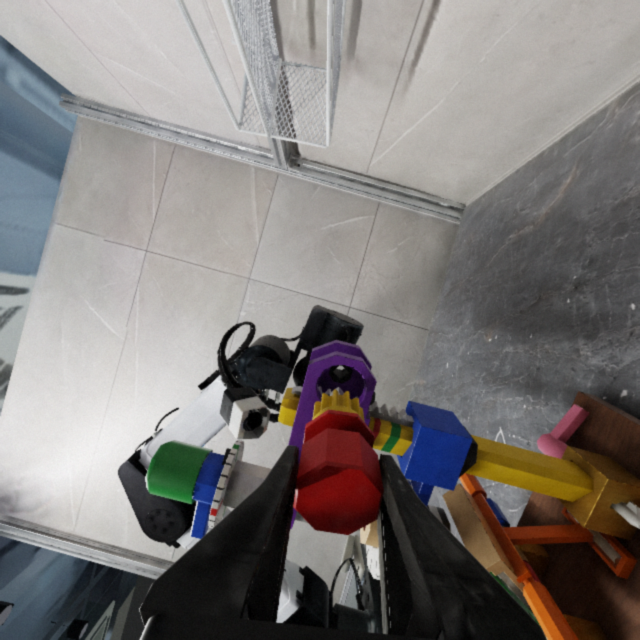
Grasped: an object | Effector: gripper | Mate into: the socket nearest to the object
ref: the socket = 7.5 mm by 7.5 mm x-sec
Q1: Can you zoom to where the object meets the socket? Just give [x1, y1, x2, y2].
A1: [300, 350, 400, 450]
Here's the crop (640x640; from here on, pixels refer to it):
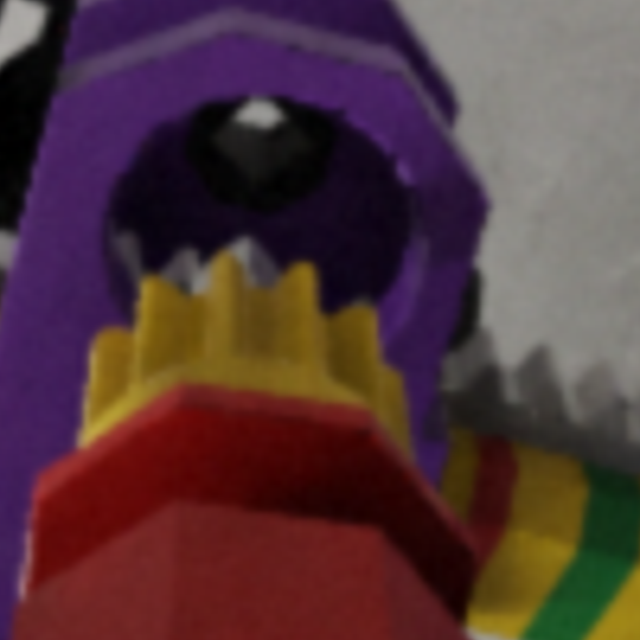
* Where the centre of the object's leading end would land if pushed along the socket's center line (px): (243, 181)
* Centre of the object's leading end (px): (244, 263)
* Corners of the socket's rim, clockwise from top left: (207, 141), (261, 92), (312, 143), (259, 192)
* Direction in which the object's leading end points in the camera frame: [0.05, -0.28, 0.96]
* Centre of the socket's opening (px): (260, 142)
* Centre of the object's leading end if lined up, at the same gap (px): (262, 220)
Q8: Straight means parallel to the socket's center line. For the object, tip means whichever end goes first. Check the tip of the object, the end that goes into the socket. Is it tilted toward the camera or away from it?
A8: Toward the camera
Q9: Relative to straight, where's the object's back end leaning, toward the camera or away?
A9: It's leaning away from the camera.
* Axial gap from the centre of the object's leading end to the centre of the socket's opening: 22.0 mm
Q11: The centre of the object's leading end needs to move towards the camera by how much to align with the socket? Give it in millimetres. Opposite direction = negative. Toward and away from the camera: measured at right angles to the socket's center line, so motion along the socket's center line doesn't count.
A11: 4.3
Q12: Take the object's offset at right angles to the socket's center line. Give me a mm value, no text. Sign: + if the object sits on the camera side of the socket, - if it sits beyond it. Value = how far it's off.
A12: -4.3
